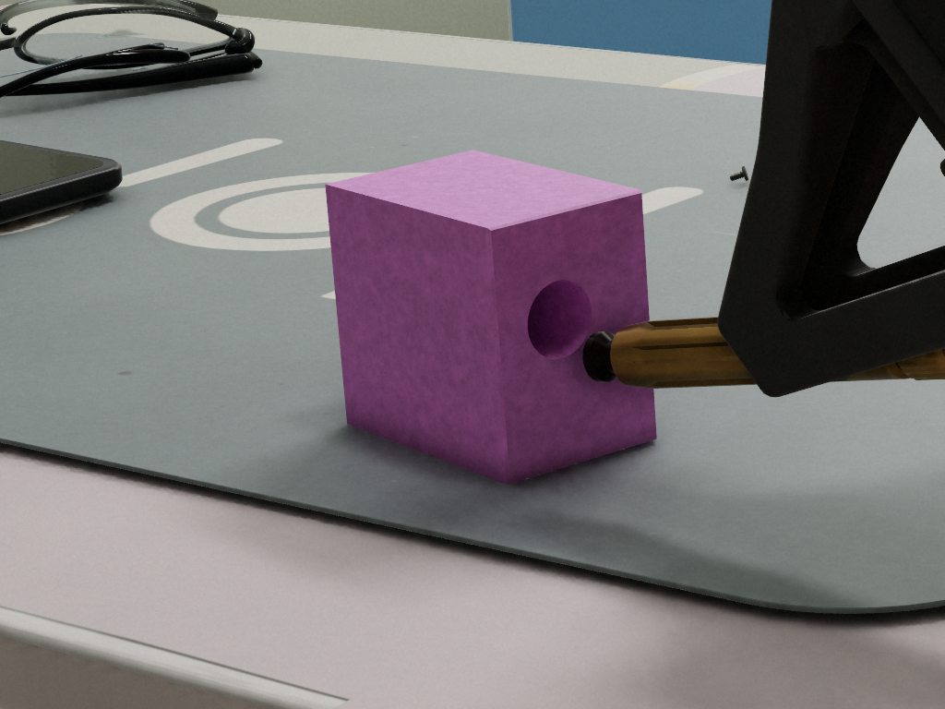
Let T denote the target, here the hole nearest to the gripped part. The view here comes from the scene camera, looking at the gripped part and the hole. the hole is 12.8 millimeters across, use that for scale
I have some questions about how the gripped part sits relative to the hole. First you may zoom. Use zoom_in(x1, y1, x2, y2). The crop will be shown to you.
zoom_in(420, 230, 710, 520)
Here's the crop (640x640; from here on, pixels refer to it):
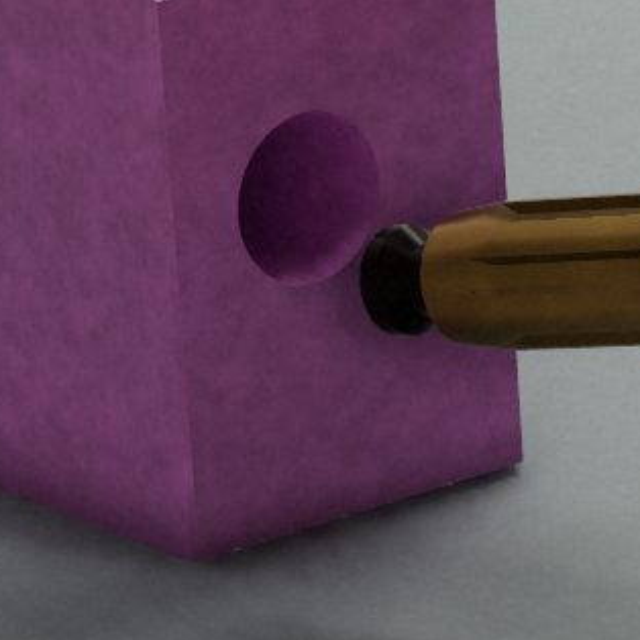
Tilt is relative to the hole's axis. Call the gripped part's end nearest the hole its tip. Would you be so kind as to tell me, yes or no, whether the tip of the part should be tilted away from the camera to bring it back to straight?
Yes
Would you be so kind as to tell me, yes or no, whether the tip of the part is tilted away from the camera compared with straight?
No
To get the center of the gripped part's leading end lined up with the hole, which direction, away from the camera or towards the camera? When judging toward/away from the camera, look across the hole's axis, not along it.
towards
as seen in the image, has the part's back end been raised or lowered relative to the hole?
it's been raised.
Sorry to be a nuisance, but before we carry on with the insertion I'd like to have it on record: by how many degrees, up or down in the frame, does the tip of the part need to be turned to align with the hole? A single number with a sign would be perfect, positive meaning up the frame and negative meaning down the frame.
+14°
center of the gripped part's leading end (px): (395, 281)
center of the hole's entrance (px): (309, 197)
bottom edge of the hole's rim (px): (283, 282)
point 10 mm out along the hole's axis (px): (393, 223)
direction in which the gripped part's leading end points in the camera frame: [-0.69, 0.04, 0.72]
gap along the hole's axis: 8.7 mm
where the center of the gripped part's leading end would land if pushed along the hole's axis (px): (321, 258)
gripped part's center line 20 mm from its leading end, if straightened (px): (571, 336)
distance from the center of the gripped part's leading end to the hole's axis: 4.8 mm
